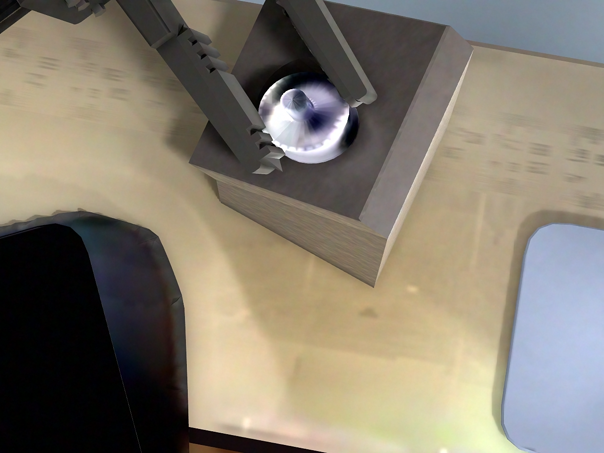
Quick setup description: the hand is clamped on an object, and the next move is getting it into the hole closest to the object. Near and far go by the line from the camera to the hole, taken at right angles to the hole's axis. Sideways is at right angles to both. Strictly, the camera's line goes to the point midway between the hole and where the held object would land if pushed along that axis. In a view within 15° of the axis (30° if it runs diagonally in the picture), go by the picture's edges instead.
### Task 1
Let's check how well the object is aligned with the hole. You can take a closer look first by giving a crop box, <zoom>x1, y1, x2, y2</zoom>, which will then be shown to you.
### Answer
<zoom>190, 20, 450, 280</zoom>
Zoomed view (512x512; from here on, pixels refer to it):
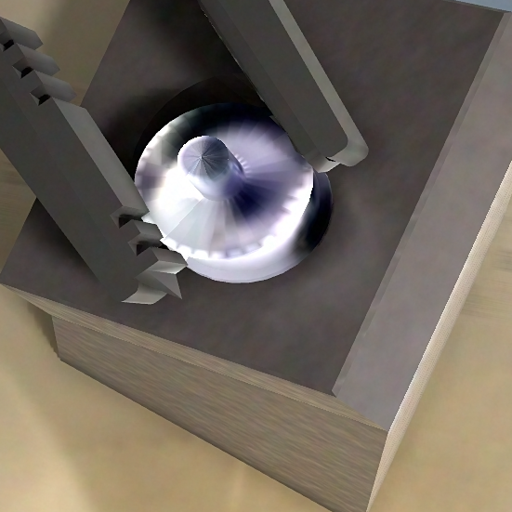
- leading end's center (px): x=244, y=206
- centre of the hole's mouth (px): x=218, y=160
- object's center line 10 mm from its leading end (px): x=212, y=174
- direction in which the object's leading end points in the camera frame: [0.40, 0.33, 0.85]
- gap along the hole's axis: 3 mm
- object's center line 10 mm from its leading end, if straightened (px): x=200, y=173
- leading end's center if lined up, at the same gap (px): x=207, y=152
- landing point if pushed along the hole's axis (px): x=255, y=214

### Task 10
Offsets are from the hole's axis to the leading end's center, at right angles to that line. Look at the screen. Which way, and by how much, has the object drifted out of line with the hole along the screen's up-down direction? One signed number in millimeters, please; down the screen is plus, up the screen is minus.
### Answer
+3 mm

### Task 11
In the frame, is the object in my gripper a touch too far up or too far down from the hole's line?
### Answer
down

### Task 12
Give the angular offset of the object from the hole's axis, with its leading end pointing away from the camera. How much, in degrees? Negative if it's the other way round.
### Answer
9

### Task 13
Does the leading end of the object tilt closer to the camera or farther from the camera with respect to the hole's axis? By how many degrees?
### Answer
9° farther

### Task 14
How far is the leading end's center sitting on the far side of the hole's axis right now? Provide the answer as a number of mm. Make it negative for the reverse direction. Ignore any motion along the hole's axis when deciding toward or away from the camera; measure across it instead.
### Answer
-11
